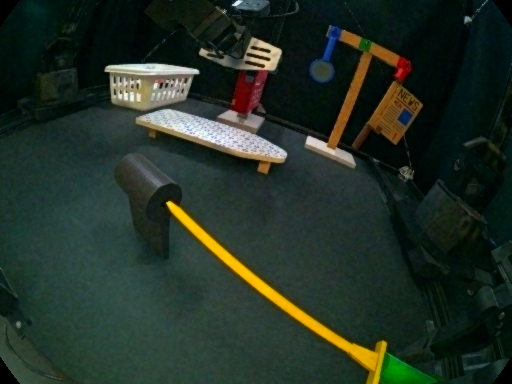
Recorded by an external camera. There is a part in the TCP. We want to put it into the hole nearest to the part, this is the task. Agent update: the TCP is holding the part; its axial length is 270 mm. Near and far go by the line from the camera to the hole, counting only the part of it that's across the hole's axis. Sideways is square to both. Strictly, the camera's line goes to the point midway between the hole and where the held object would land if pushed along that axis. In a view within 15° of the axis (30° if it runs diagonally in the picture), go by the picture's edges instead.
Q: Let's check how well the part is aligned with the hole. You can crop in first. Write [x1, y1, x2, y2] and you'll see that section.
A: [90, 160, 190, 260]
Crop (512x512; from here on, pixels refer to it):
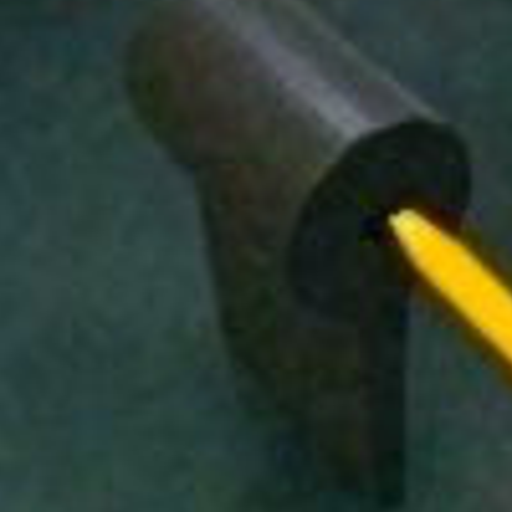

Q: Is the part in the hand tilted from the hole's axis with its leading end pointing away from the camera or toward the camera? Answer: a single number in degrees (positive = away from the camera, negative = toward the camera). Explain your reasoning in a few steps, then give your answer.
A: If it were straight, the part would be seen about 52° from end-on
It's seen about 59° from end-on
Its rear end leans 59 - 52 = 7° away from the camera, so its leading end points toward the camera
Answer: -7

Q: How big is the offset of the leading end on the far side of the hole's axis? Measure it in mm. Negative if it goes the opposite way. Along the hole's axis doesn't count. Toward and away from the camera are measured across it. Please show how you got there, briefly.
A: Leading end at (397, 214), hole at (383, 223)
Gap along the axis ≈ 8.0 mm
Pushed straight in, it lands at (361, 181)
Its miss has a component of 43.8 px toward the camera
Scale that way ≈ 4.86 px/mm
Offset = 43.8 / 4.86 = 9.0 mm
Answer: -9.0

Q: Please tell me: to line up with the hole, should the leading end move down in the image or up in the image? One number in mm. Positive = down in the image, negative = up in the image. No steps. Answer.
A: +2.1

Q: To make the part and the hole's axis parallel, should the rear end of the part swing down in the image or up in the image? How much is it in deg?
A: Up, 3°

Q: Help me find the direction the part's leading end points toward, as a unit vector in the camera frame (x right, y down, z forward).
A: [-0.77, -0.59, 0.24]

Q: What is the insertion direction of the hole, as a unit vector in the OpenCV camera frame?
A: [-0.80, -0.49, 0.35]
